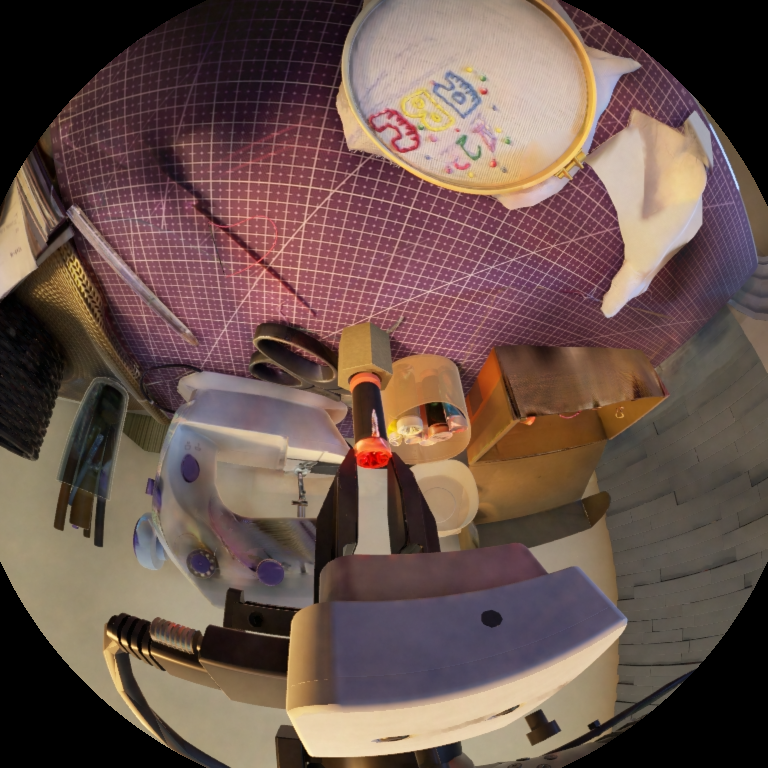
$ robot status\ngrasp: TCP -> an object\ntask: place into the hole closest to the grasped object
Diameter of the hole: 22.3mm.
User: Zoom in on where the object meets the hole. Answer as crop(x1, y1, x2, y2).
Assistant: crop(290, 340, 460, 510)
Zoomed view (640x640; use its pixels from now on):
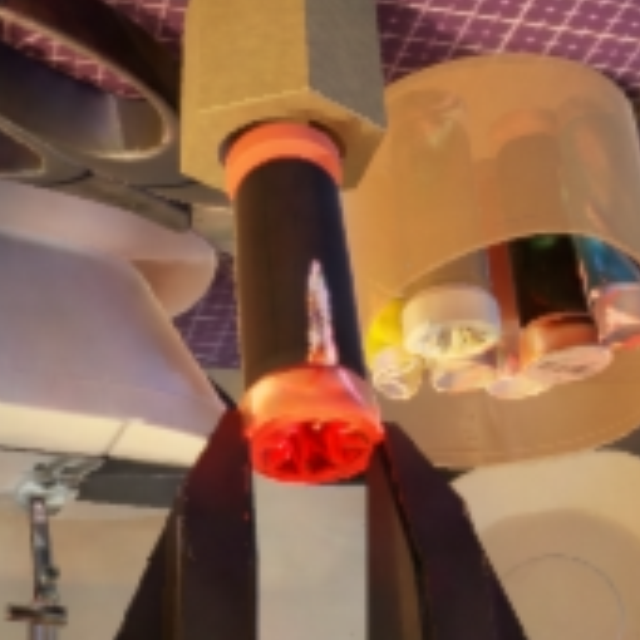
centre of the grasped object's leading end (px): [283, 164]
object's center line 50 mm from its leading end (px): [309, 420]
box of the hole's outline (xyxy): [218, 117, 346, 186]
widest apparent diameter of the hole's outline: 128 px
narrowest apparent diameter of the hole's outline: 70 px
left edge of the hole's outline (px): [217, 156]
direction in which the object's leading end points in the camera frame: [-0.11, -0.69, 0.72]
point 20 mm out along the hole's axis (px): [286, 255]
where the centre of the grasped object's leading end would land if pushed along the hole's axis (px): [281, 131]
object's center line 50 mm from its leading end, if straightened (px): [296, 458]

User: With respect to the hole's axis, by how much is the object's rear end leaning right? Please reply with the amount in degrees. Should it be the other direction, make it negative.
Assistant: 2

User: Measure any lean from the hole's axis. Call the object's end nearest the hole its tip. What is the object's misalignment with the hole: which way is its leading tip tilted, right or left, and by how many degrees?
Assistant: Left, 2 degrees

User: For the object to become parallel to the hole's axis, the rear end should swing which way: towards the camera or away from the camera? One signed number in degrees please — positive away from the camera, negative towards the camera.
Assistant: 14

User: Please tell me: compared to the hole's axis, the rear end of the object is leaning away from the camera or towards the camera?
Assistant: towards

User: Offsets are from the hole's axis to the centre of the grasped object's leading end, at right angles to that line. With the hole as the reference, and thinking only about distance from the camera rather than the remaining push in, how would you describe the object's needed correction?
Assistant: Further from the camera

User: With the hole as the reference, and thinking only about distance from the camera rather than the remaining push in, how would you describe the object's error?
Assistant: Closer to the camera than the target
